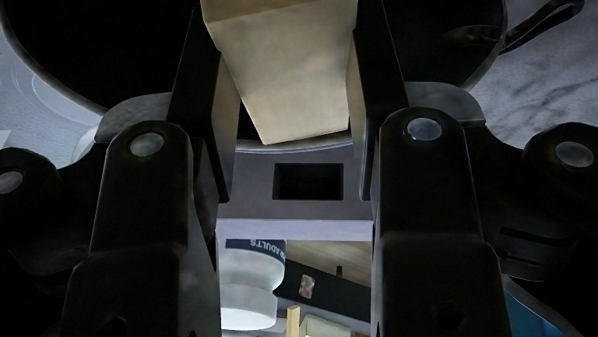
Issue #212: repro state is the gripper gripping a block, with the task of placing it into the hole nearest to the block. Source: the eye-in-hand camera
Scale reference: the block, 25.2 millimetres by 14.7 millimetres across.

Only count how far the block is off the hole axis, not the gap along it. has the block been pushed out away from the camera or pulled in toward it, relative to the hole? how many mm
pulled in toward the camera, 11.9 mm

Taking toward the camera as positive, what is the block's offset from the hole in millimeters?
11.9 mm

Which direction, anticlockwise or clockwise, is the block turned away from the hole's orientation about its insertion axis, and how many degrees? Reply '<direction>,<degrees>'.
anticlockwise,13

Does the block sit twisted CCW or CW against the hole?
It sits twisted 13° CCW.

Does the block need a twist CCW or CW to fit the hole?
It needs a 13° twist CW.

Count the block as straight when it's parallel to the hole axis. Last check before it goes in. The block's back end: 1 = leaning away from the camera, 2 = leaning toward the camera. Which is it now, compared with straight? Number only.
2

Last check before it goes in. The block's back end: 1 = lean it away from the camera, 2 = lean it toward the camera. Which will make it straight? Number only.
1

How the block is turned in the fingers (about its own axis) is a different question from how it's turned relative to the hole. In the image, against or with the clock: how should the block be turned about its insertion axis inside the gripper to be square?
with the clock

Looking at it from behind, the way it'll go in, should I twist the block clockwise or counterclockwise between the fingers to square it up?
clockwise

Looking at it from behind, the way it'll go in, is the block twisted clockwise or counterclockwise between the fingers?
counterclockwise

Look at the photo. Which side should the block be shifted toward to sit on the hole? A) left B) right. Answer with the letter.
A
